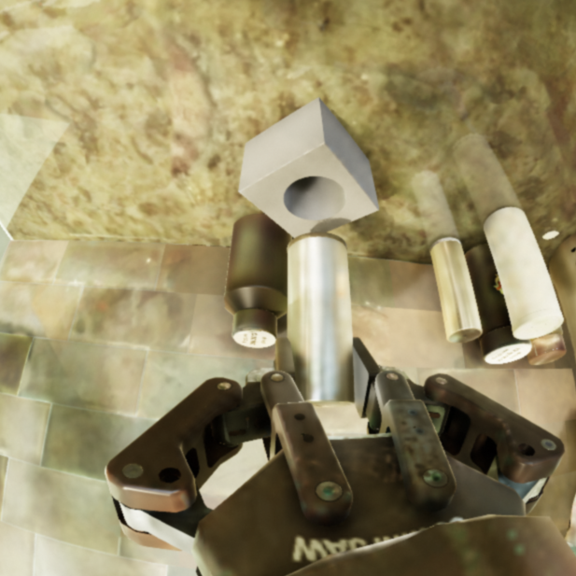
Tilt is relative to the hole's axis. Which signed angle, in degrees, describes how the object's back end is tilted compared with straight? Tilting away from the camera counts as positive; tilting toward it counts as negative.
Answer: +6.6°

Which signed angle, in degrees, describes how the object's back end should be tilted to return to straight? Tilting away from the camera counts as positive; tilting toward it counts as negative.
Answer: -6.6°

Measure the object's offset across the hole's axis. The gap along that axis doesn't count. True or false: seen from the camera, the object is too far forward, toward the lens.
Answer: False

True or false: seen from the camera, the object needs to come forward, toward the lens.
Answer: True

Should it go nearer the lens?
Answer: Yes
